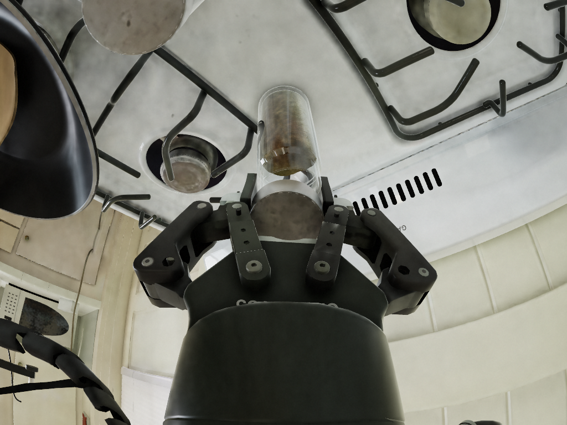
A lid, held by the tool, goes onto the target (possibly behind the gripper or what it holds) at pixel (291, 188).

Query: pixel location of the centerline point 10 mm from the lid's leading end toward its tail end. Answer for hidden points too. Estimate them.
(286, 219)
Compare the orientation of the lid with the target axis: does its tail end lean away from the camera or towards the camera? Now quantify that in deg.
towards, 23°
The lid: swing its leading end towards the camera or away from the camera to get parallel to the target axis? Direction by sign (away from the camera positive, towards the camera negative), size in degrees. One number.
-23
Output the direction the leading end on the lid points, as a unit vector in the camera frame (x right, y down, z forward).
[0.02, -0.57, 0.82]
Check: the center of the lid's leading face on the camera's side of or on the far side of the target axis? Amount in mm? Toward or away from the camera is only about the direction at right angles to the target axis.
far side, 7.9 mm
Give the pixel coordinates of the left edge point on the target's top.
(259, 190)
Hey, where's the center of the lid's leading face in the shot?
(286, 210)
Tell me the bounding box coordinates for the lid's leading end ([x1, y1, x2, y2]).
[251, 178, 322, 237]
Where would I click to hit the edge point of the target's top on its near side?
(289, 167)
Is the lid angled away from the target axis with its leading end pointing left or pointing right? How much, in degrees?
right, 2°
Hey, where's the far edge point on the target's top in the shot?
(292, 205)
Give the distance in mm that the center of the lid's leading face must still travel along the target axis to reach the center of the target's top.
11.4 mm
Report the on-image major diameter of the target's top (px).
62 px
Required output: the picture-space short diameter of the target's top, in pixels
38 px
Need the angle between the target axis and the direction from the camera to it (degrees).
53°
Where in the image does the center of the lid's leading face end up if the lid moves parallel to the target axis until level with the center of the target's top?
(285, 195)
